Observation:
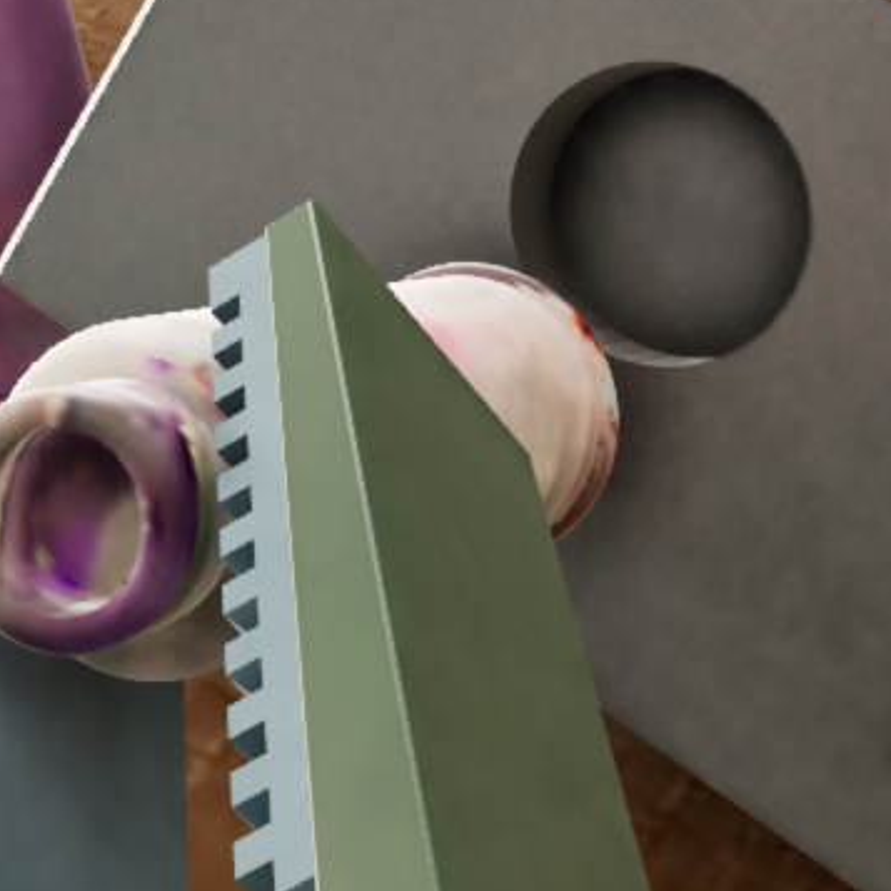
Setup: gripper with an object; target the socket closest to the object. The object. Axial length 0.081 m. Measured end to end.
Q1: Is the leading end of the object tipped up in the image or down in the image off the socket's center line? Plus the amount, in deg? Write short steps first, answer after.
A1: Leading end at (478, 409)
50 mm back along its center line: (255, 451)
If it were straight, that would be at (255, 467)
The difference has a component of 16.1 px up in the image
At about 16.2 px/mm, that's 16.1 / 16.2 = 1.0 mm
Its back end leans asin(1.0 / 50) = 1° that way, so its leading end points down in the image
=> down, 1°
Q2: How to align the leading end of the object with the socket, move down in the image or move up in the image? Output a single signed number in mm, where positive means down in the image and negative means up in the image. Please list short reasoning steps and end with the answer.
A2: Leading end at (478, 409), socket at (657, 212)
Gap along the axis ≈ 11.0 mm
Pushed straight in, it lands at (515, 400)
Its miss has a component of 189.9 px down in the image
Scale that way ≈ 12.08 px/mm
Offset = 189.9 / 12.08 = 15.7 mm
=> -15.7
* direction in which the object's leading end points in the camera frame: [0.33, 0.16, 0.93]
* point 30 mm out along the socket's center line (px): (567, 214)
